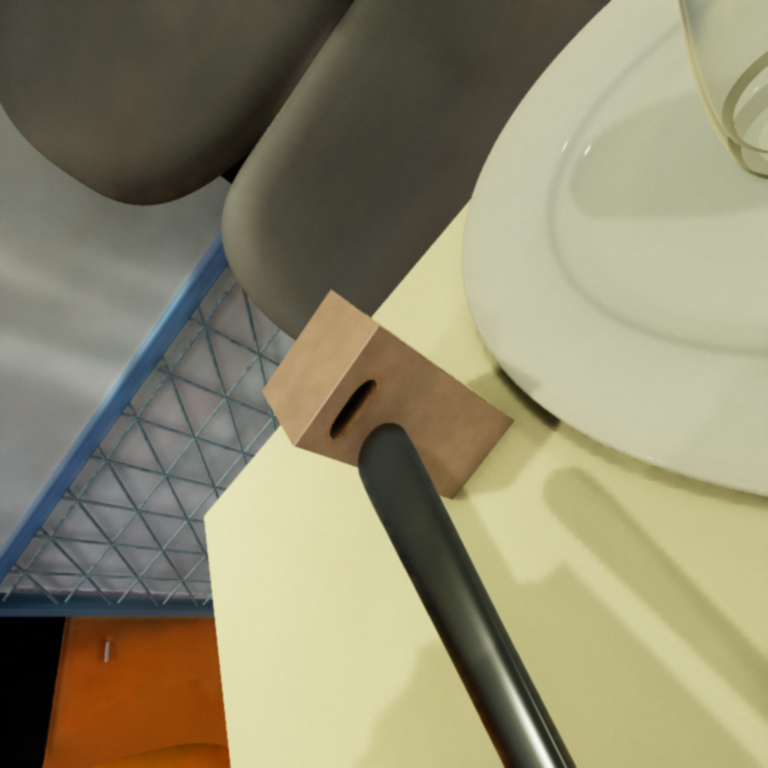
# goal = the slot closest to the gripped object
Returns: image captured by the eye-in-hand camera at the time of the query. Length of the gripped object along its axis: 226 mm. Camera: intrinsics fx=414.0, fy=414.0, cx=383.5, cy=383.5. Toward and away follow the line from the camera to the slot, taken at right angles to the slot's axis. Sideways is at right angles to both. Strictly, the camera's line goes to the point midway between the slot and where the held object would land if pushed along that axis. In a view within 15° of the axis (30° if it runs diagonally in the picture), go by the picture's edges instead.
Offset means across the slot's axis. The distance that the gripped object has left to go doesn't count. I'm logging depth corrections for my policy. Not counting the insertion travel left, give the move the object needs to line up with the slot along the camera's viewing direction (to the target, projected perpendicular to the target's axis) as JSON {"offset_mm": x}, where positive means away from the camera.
{"offset_mm": -2}

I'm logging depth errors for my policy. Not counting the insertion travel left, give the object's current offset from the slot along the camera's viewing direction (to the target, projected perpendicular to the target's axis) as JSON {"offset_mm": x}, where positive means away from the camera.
{"offset_mm": 2}

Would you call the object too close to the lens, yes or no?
No

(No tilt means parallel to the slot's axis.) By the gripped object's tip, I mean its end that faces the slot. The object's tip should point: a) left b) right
a

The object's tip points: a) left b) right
b
